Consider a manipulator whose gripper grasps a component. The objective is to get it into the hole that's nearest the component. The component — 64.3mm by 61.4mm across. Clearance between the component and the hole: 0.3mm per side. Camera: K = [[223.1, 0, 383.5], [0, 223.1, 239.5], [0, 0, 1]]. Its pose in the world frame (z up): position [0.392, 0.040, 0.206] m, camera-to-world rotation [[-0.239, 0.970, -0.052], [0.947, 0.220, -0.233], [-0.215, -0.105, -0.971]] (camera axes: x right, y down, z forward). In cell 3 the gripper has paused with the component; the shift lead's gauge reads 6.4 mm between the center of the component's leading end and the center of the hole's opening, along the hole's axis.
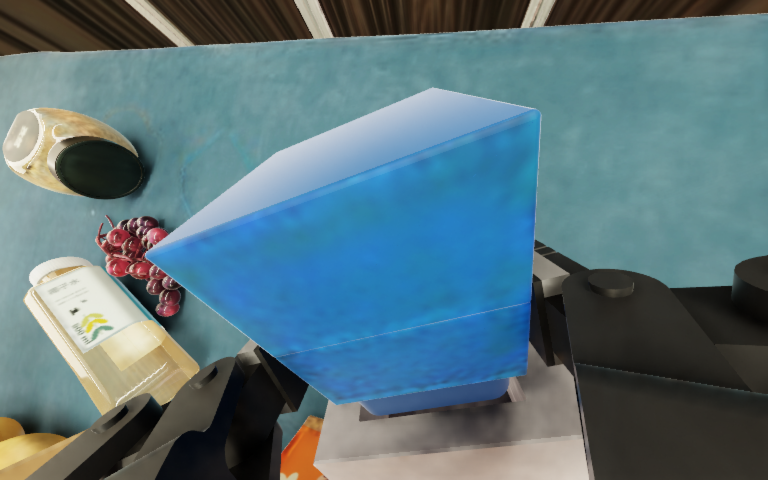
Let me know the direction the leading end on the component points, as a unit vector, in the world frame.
[0.63, 0.34, -0.70]

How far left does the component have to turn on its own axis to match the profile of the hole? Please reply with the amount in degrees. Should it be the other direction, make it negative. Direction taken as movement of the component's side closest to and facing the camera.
+1

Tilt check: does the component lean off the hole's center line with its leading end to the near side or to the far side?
far side

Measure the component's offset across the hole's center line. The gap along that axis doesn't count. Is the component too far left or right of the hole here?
left

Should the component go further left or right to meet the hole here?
right

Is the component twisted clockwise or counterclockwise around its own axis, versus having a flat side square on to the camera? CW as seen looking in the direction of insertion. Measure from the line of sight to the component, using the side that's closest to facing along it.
clockwise

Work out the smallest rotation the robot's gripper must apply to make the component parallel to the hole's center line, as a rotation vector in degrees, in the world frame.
[5, -9, 0]

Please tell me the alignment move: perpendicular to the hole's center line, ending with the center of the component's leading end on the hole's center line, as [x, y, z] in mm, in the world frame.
[-0.9, 0.3, -0.9]
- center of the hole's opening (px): (426, 342)
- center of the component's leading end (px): (422, 335)
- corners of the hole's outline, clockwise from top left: (372, 310), (472, 287), (527, 400), (358, 421)
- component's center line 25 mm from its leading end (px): (409, 305)
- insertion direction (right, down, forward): [0.32, 0.85, 0.42]
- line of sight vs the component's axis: 31 degrees
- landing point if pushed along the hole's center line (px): (425, 344)
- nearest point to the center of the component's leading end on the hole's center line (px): (423, 333)
